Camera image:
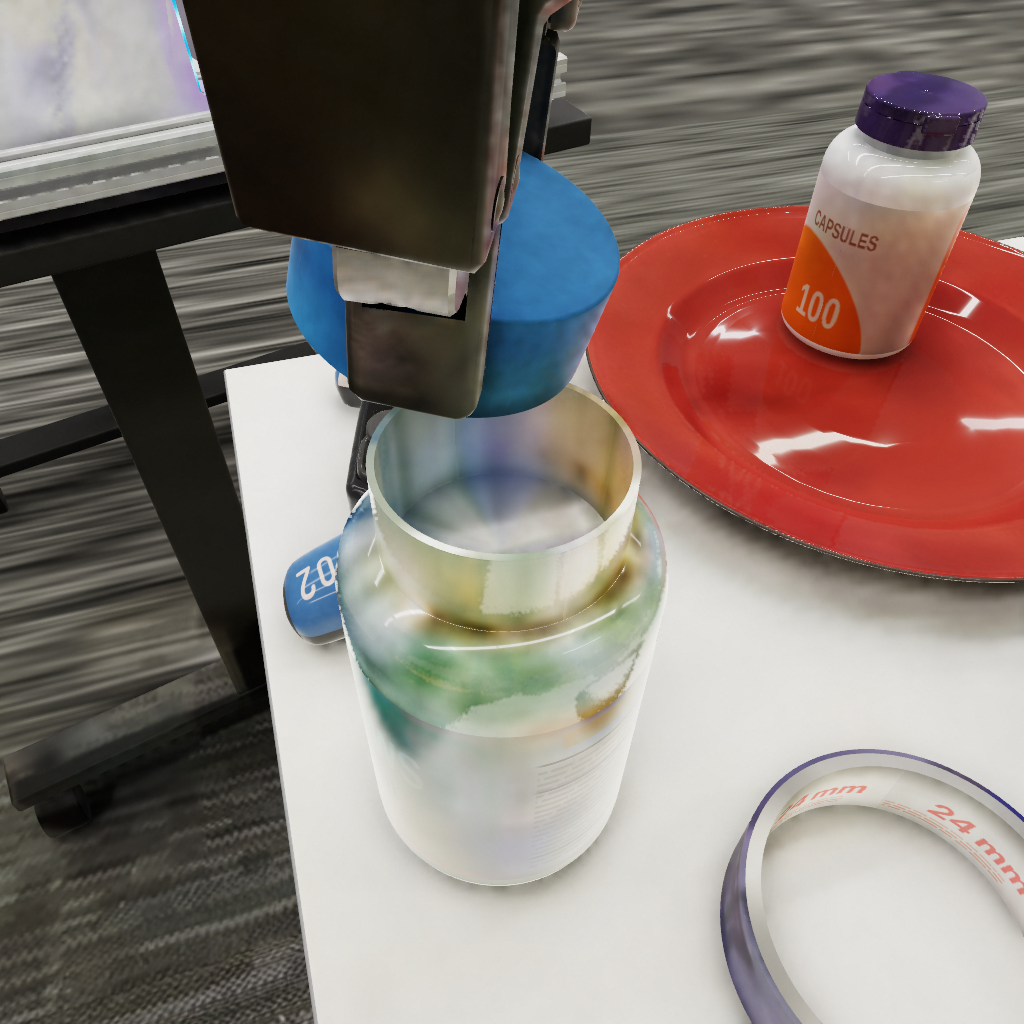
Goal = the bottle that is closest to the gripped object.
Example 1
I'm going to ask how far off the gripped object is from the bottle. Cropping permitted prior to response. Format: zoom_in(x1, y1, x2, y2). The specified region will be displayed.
zoom_in(70, 120, 640, 690)
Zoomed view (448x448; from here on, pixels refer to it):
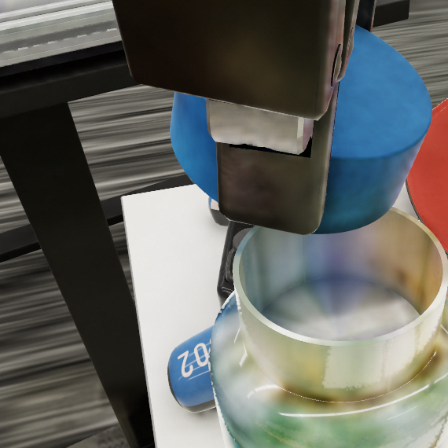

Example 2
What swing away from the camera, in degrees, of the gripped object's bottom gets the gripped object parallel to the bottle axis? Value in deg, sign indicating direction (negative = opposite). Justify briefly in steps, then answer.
If it were straight, the gripped object would be seen about 57° from end-on
It's seen about 53° from end-on
Its back end leans 57 - 53 = 4° toward the camera, so its bottom points away from the camera
So: -4

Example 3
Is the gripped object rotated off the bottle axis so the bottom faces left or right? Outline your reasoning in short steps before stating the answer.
Bottom at [291, 148]
10 mm back along its center line: [300, 116]
If it were straight, that would be at [289, 112]
The difference has a component of 11.0 px right
At about 4.13 px/mm, that's 11.0 / 4.13 = 2.7 mm
Its back end leans asin(2.7 / 10) = 16° that way, so its bottom points left
So: left

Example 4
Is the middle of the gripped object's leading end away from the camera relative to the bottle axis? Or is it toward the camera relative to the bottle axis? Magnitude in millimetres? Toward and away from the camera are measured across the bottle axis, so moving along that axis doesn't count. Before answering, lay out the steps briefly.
Bottom at [291, 148], bottle at [341, 263]
Gap along the axis ≈ 14.6 mm
Pushed straight on, it lands at [293, 194]
Its miss has a component of 69.2 px away from the camera
Scale that way ≈ 2.53 px/mm
Offset = 69.2 / 2.53 = 27.4 mm
So: 27.4 mm away

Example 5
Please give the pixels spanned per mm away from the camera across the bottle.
2.8

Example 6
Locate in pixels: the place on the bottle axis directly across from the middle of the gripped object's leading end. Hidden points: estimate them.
[341, 216]
